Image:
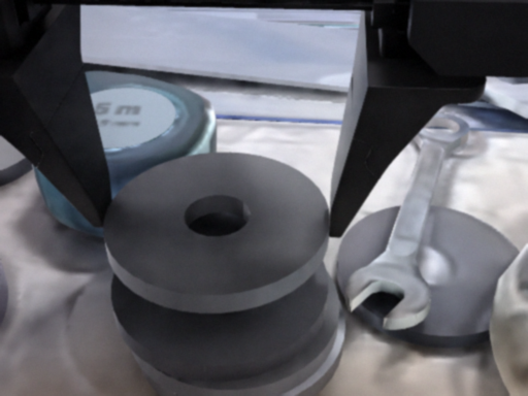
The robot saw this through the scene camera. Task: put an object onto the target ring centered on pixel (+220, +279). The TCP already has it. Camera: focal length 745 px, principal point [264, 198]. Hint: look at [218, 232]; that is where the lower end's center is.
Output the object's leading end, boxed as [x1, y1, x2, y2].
[107, 168, 328, 313]

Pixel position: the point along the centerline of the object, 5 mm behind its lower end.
[217, 221]

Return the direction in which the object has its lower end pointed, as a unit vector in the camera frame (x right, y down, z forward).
[0.02, 0.79, 0.61]

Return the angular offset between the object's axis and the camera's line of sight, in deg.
50 degrees

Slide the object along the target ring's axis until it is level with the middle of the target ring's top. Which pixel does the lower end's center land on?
[220, 267]

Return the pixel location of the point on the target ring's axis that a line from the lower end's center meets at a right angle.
[218, 244]

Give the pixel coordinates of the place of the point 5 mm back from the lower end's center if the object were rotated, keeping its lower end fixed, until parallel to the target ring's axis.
[217, 221]

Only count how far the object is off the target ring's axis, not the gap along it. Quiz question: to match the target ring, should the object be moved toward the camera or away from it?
Toward it

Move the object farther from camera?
No

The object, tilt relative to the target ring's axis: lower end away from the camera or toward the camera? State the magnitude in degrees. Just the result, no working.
toward, 1 degree

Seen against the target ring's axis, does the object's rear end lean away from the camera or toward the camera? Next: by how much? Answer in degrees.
away, 1 degree
